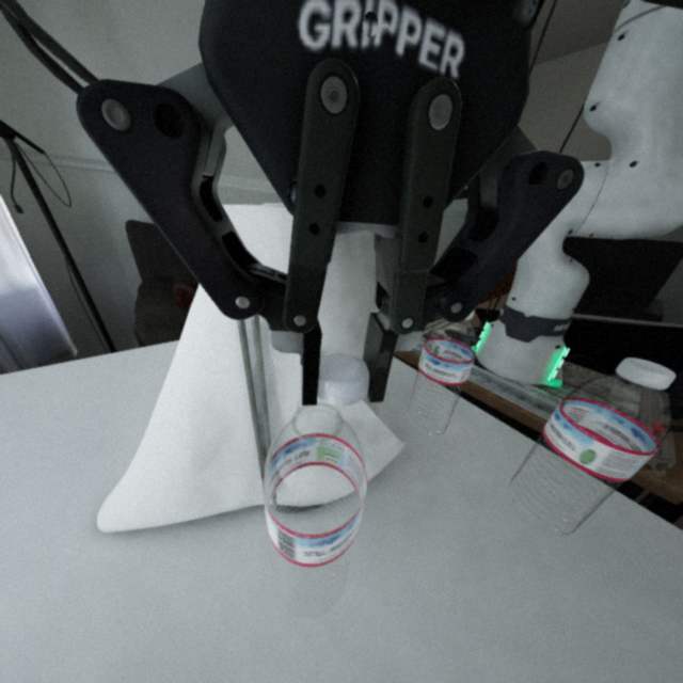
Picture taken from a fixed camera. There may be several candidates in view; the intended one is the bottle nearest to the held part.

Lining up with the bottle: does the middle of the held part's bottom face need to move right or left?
Left
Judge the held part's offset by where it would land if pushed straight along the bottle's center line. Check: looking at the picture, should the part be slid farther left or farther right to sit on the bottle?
Farther left
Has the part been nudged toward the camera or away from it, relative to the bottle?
Away from it
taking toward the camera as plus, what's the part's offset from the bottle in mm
-1.9 mm
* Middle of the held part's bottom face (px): [340, 386]
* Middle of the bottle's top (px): [318, 405]
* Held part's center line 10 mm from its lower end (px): [341, 370]
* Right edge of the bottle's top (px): [340, 406]
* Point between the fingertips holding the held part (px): [339, 388]
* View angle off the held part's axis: 51°
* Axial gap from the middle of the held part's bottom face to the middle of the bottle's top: 11.8 mm
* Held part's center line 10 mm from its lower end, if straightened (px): [341, 369]
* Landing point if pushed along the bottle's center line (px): [338, 404]
